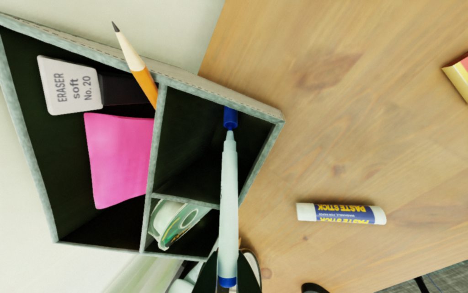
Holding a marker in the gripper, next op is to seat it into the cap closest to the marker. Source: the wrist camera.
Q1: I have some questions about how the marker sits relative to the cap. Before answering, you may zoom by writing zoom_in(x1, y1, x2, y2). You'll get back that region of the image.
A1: zoom_in(190, 90, 290, 190)
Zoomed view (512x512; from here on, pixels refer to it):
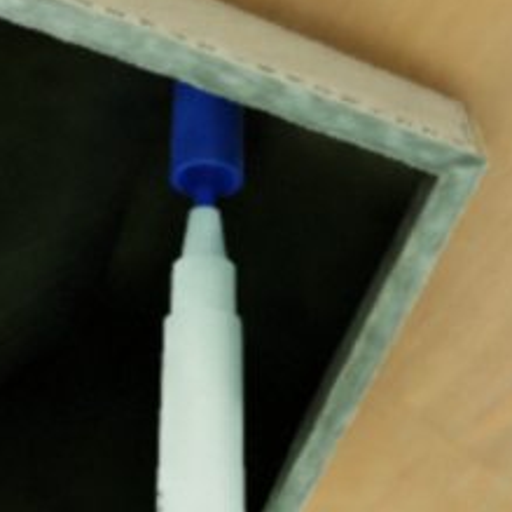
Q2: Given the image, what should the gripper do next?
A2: It's lined up and straight, so push it straight in.
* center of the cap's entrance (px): (206, 180)
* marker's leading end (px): (204, 188)
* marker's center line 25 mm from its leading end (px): (203, 301)
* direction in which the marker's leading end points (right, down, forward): [0.00, -0.91, 0.40]
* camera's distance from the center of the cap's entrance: 15.0 cm
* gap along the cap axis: 1.9 mm
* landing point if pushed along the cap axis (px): (205, 179)
